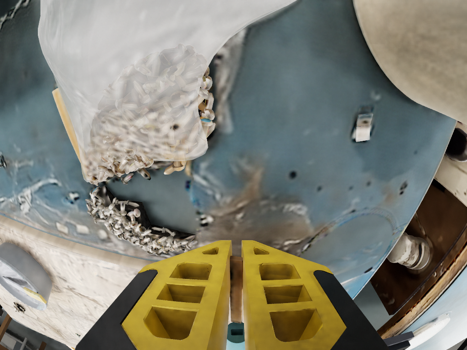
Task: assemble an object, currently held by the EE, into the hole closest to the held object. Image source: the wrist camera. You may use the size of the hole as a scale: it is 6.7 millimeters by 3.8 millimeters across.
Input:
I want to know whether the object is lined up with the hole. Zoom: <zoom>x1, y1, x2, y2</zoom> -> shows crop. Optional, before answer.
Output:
<zoom>180, 250, 280, 350</zoom>
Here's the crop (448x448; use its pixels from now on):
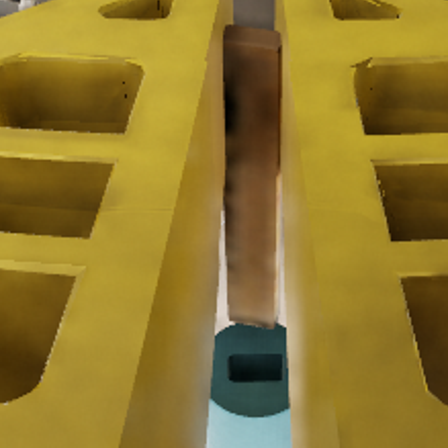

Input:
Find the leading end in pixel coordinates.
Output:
(253, 318)

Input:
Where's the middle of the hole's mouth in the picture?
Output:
(256, 367)

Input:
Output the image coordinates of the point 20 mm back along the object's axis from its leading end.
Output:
(252, 216)

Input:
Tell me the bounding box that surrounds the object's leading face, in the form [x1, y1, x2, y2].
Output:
[226, 305, 280, 331]

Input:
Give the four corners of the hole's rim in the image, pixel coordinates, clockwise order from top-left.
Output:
(227, 354), (284, 353), (285, 381), (227, 382)

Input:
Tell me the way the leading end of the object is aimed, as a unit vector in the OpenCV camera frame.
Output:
[0.01, 0.92, 0.39]

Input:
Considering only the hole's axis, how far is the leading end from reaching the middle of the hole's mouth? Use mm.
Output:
10 mm

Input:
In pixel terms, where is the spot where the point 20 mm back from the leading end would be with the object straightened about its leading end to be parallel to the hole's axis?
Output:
(253, 229)

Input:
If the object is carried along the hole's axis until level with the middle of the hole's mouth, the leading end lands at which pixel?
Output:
(253, 352)

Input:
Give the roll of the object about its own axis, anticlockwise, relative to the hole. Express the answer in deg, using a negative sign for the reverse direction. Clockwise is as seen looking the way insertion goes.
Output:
-13

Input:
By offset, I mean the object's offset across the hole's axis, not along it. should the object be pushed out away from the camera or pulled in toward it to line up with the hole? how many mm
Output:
pulled in toward the camera, 2 mm

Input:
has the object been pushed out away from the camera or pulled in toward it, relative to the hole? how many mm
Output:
pushed out away from the camera, 2 mm

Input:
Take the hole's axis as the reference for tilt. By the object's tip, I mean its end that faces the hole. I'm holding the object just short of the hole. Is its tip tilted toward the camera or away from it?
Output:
Toward the camera.

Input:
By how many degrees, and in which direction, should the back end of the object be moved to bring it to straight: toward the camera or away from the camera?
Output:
5°, toward the camera

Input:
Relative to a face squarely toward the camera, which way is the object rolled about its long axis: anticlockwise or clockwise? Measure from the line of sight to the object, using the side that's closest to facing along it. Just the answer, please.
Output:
clockwise

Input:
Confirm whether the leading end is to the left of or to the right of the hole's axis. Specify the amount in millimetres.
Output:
0 mm
